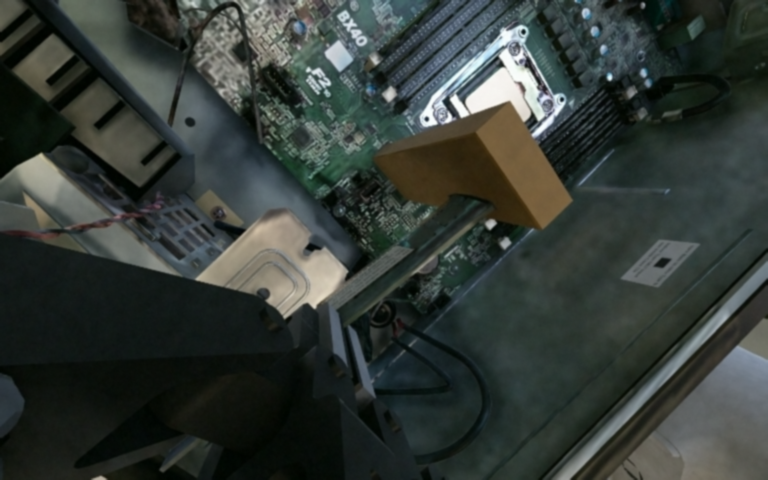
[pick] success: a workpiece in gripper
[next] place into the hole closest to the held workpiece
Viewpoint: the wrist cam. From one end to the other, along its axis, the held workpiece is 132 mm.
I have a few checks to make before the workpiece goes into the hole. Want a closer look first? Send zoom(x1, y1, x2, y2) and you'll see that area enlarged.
zoom(260, 30, 640, 410)
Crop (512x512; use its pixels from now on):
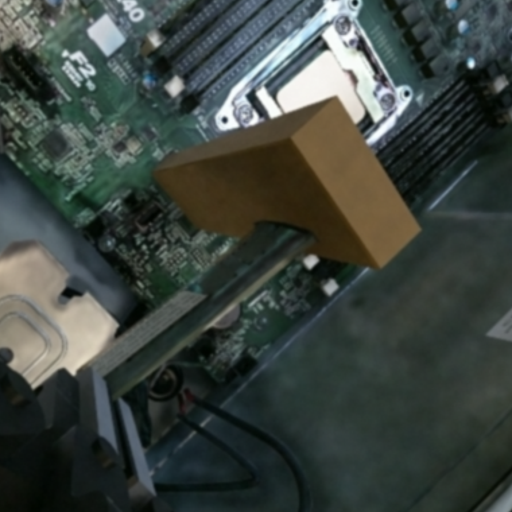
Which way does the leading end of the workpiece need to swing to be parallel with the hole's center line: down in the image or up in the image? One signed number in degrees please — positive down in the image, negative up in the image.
-5
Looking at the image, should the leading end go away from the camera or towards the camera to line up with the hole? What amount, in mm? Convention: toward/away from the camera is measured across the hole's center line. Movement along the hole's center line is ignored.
24 mm away
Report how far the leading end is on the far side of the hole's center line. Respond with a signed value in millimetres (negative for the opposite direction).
-24
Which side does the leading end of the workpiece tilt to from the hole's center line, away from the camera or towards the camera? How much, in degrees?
4° towards
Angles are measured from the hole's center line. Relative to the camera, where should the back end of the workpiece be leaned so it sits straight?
Toward the camera
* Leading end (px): (286, 229)
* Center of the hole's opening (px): (281, 231)
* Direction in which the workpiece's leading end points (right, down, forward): [0.78, -0.62, -0.03]
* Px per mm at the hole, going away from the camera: 1.0
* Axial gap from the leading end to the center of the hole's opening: 7 mm
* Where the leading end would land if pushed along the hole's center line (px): (304, 212)
